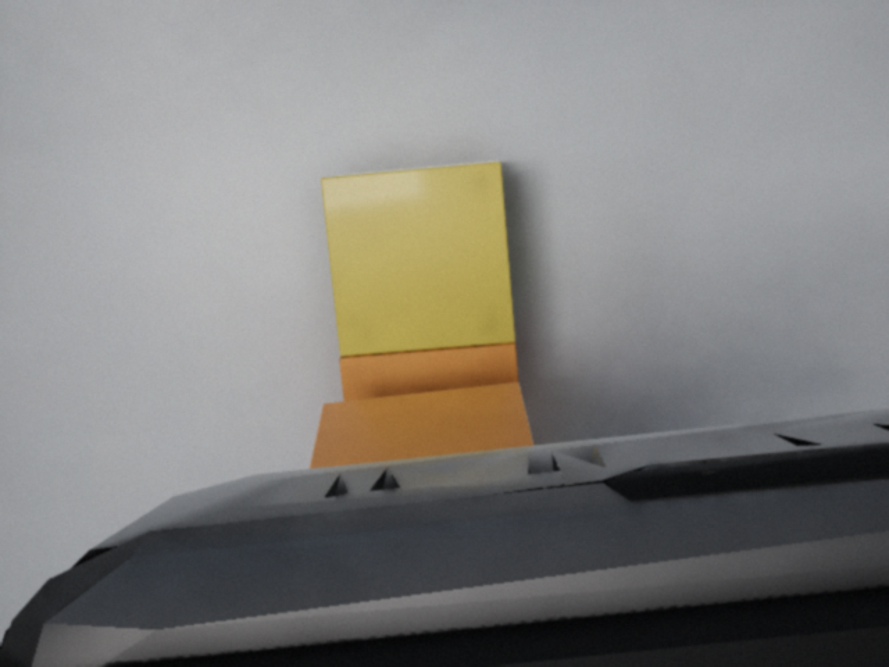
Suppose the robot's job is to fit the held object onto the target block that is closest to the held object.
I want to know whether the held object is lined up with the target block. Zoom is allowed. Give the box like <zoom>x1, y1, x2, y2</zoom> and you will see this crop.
<zoom>190, 247, 610, 667</zoom>
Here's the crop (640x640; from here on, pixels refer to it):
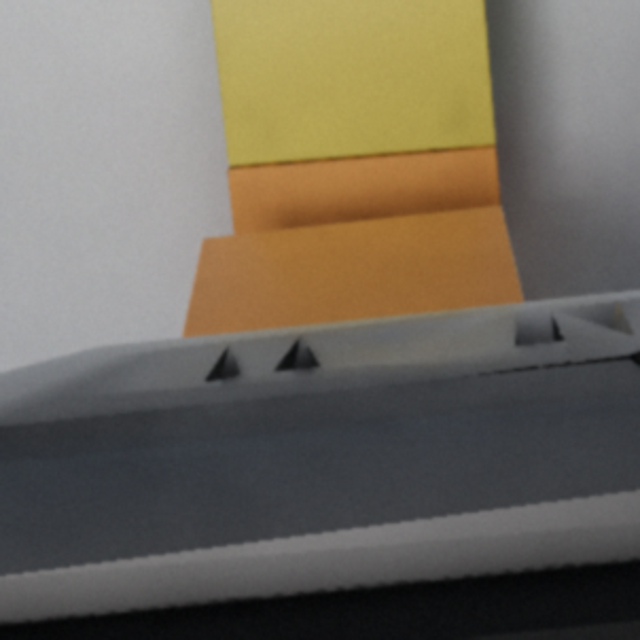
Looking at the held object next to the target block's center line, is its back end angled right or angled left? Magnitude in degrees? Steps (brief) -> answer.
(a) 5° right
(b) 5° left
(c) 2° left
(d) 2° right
Leading end at (368, 354)
10 mm back along its center line: (369, 390)
If it were straight, that would be at (364, 378)
The difference has a component of 6.8 px right
At about 7.65 px/mm, that's 6.8 / 7.65 = 0.9 mm
Its back end leans asin(0.9 / 10) = 5° that way, so its leading end points left
So: a
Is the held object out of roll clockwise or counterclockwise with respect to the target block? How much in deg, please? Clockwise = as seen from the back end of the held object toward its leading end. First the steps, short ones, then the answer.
Across its leading end, its midline runs from (223, 370) to (513, 339)
Matched to the target block, that would run from (223, 368) to (513, 341)
So it's rolled about 1° counterclockwise
So: counterclockwise, 1°
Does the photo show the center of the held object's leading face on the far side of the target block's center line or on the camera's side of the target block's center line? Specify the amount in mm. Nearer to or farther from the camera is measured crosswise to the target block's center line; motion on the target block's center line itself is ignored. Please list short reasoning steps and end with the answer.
Leading end at (368, 354), target block at (373, 289)
Gap along the axis ≈ 21.9 mm
Pushed straight on, it lands at (375, 309)
Its miss has a component of 19.5 px away from the camera
Scale that way ≈ 6.43 px/mm
Offset = 19.5 / 6.43 = 3.0 mm
So: far side, 3.0 mm
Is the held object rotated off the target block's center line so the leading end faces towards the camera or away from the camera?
towards
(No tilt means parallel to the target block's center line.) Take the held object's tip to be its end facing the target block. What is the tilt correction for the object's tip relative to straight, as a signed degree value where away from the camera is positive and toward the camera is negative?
+9°
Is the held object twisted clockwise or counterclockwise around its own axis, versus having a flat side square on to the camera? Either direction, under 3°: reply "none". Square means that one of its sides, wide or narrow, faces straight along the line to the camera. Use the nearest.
counterclockwise
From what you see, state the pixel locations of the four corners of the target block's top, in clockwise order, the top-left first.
(225, 167), (497, 145), (518, 408), (253, 428)
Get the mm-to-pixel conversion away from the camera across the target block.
6.4
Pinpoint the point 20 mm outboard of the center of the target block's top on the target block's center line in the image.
(366, 328)
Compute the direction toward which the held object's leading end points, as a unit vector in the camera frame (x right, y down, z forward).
[-0.02, -0.33, 0.94]
